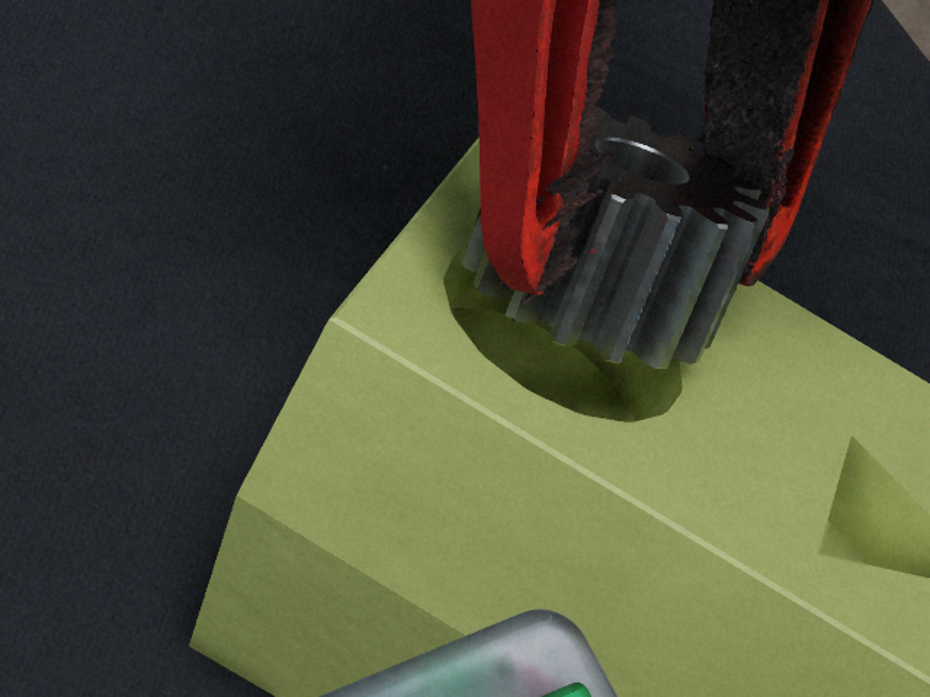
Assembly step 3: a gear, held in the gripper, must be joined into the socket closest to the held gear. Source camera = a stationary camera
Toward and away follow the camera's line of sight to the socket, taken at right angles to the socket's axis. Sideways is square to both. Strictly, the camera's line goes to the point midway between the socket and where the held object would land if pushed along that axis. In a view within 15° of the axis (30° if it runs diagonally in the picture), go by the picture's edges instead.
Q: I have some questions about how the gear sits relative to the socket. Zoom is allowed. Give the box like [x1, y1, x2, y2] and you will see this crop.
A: [310, 110, 760, 560]
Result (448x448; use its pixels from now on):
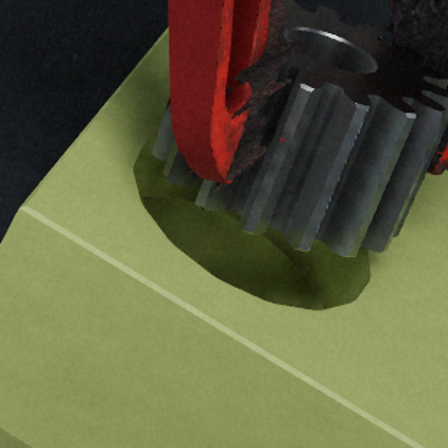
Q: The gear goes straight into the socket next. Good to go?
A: Not yet. Swing the gear's tail end 9° right and 8° to the near side, pivoting on its leading end. Move the gear 0.5 mm left. Then guide it straight in.
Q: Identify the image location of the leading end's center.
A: x=274, y=189
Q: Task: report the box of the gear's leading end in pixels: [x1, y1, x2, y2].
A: [150, 125, 395, 258]
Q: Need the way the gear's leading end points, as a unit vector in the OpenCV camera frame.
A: [-0.32, 0.85, 0.41]
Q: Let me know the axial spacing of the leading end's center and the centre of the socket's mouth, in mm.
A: 6.6
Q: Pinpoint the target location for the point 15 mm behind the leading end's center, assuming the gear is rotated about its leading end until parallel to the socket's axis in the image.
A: x=318, y=118
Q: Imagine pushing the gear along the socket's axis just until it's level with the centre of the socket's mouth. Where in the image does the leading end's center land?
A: x=256, y=218
